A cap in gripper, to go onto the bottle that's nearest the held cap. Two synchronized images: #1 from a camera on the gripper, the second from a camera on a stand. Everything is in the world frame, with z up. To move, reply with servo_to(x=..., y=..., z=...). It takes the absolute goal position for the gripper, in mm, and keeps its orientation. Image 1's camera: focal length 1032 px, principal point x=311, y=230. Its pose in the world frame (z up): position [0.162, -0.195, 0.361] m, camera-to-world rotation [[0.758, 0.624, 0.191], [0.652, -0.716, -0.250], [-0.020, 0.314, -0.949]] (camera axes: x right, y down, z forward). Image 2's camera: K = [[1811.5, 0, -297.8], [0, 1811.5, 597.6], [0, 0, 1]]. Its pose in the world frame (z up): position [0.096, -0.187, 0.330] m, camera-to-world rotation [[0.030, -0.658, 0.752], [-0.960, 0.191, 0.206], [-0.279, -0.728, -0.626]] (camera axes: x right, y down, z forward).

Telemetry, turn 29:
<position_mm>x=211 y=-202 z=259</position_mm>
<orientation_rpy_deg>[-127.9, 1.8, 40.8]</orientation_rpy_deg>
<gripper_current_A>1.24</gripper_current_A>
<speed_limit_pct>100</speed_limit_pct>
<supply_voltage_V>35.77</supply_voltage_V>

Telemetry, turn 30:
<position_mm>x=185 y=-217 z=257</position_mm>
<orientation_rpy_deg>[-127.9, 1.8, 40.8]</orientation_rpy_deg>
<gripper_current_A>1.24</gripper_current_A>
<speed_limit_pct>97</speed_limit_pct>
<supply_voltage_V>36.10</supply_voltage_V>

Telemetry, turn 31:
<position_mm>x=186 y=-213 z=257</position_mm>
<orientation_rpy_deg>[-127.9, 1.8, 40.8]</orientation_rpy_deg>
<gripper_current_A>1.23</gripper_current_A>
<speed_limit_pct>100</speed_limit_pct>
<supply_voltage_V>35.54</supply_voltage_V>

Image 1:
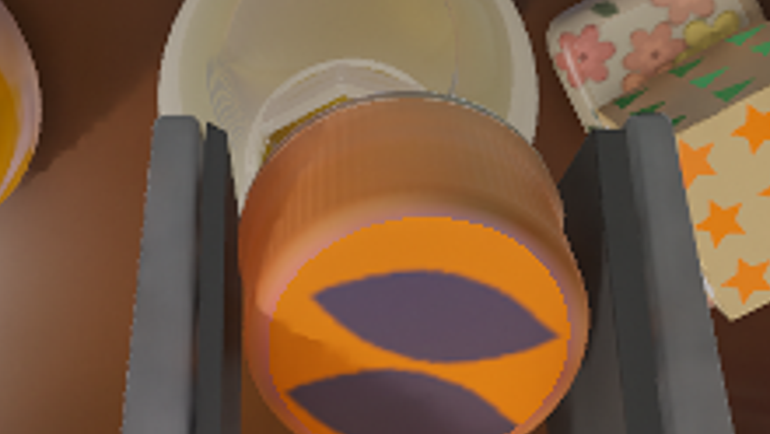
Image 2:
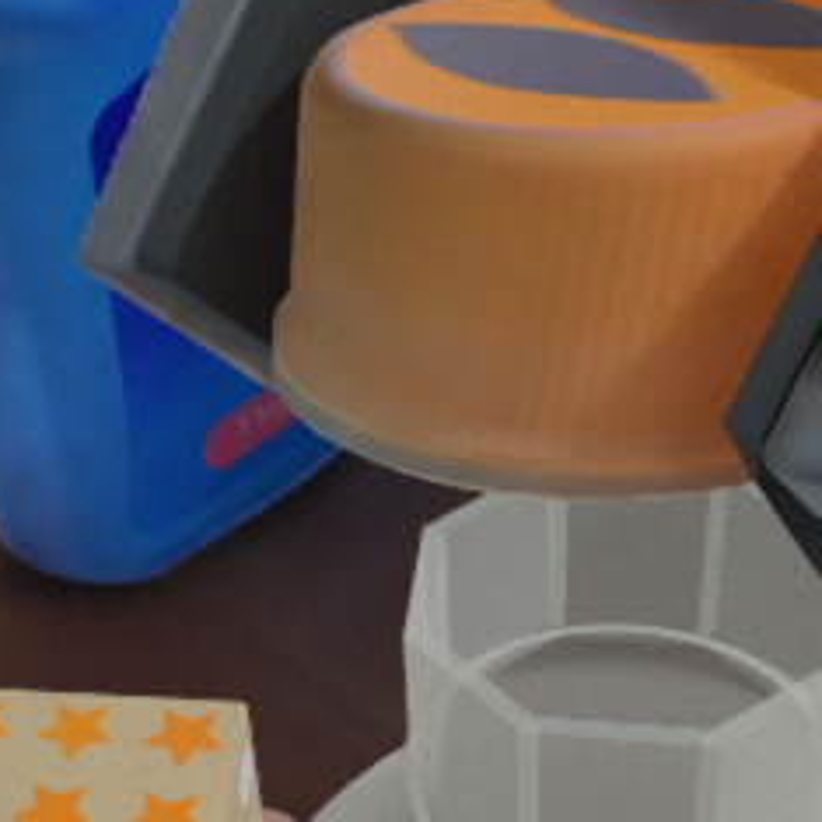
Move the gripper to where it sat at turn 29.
servo_to(x=211, y=-202, z=259)

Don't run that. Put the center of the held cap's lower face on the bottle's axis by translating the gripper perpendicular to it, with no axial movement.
servo_to(x=183, y=-216, z=257)

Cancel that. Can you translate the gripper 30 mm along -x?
servo_to(x=156, y=-213, z=257)
